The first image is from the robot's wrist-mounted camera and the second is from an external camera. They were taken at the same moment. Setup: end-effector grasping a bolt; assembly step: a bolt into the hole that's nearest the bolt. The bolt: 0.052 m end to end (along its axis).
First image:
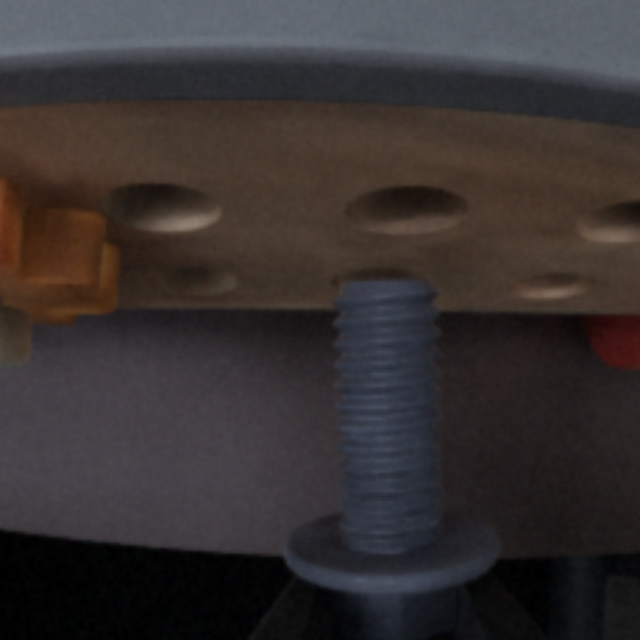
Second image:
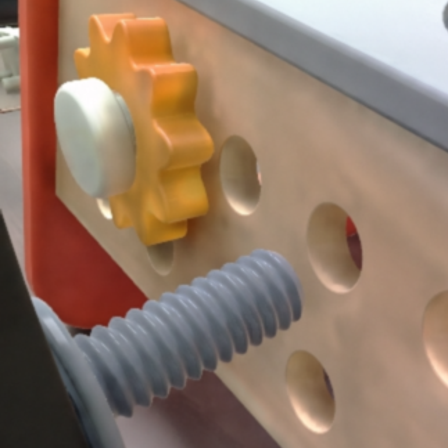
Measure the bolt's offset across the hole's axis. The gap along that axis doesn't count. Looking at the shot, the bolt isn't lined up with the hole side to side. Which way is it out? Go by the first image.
Left
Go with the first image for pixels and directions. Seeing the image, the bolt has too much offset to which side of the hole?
The left
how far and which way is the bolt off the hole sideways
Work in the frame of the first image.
3 mm left
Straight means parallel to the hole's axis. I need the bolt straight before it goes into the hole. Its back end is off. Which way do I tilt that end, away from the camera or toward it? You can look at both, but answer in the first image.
Toward the camera.
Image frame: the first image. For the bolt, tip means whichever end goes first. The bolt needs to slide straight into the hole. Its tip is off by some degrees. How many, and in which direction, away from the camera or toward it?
14.7 degrees, toward the camera.
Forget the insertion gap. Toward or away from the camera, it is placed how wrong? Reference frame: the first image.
Too far away from the camera
